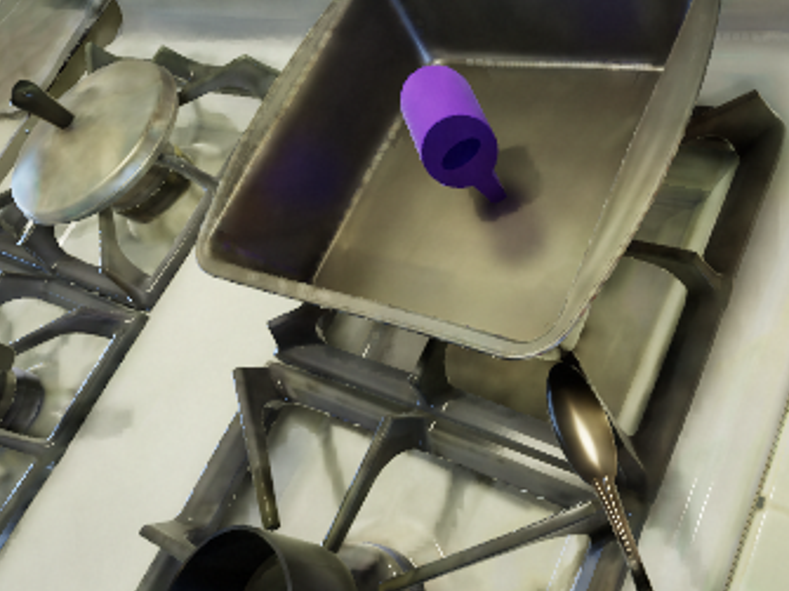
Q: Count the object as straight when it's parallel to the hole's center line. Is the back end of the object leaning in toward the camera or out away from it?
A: toward

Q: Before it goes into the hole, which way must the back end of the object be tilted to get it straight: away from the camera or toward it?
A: The back end must be tilted 4° away from the camera.

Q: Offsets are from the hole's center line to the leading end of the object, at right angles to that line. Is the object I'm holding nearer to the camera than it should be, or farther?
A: It's farther than it should be.

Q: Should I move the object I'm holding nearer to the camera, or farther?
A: I should move it nearer.

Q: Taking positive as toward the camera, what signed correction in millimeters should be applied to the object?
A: +10.9 mm

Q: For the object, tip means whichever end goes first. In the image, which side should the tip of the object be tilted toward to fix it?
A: Left

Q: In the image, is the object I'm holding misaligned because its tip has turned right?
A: Yes
